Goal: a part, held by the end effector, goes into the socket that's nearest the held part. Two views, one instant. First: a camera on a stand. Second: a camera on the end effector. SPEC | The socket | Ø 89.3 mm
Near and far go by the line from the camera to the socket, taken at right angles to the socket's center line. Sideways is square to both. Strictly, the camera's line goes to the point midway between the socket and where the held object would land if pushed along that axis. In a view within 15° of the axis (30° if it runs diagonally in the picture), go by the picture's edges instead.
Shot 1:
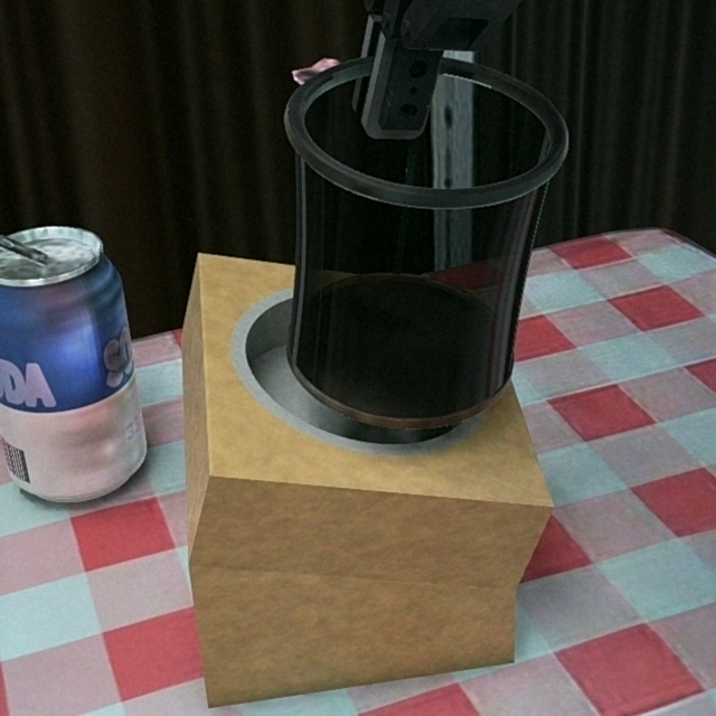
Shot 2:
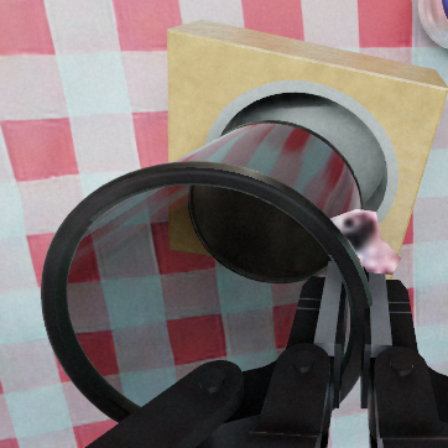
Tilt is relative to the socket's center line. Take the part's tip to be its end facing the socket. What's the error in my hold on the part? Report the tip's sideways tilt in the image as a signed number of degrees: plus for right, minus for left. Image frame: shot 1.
9.0°

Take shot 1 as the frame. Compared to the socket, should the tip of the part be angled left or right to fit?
Left.

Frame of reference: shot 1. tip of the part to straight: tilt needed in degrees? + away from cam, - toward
-5.2°

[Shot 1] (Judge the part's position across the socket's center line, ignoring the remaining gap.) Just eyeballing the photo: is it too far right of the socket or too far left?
It's too far right.

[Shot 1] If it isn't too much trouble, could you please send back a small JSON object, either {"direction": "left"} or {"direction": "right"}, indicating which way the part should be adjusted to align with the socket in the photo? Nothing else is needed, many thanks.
{"direction": "left"}

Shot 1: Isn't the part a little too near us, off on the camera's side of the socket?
Yes

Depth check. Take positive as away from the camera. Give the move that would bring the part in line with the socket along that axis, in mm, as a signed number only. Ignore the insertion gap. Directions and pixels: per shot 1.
+5
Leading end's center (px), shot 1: (400, 350)
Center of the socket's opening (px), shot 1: (360, 364)
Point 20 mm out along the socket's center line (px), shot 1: (373, 322)
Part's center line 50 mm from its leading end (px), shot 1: (413, 239)
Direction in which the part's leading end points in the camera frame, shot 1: [-0.07, 0.76, 0.65]
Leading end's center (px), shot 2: (276, 205)
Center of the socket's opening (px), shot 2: (301, 177)
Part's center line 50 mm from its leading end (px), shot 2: (249, 249)
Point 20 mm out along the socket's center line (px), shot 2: (295, 195)
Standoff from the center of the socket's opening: 15 mm
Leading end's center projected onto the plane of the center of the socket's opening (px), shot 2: (282, 190)
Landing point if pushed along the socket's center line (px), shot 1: (389, 381)
